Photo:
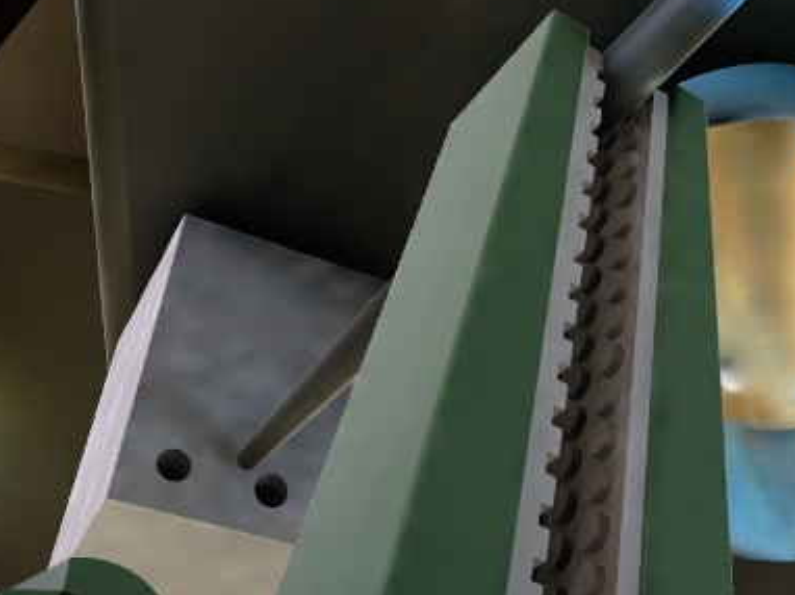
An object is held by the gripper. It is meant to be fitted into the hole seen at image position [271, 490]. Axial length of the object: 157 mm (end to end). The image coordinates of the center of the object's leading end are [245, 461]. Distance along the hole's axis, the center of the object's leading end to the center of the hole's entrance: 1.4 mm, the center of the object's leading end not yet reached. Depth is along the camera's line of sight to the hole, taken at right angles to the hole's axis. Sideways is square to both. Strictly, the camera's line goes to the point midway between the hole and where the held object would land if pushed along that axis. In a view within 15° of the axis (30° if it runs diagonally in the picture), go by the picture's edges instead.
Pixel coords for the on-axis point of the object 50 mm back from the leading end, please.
[390, 314]
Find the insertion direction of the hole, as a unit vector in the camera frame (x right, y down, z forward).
[-0.48, 0.70, 0.53]
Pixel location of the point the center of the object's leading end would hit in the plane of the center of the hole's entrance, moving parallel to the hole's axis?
[242, 465]
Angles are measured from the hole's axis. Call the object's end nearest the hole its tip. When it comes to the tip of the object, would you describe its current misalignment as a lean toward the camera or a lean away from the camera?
Away
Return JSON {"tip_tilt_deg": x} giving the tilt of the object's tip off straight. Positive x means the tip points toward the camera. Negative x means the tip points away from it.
{"tip_tilt_deg": -4}
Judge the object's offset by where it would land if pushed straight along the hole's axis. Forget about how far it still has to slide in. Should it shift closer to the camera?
Yes
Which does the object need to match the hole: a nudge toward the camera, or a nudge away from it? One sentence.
It needs a nudge toward the camera.
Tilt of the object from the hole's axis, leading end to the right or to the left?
Left
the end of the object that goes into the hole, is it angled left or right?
left
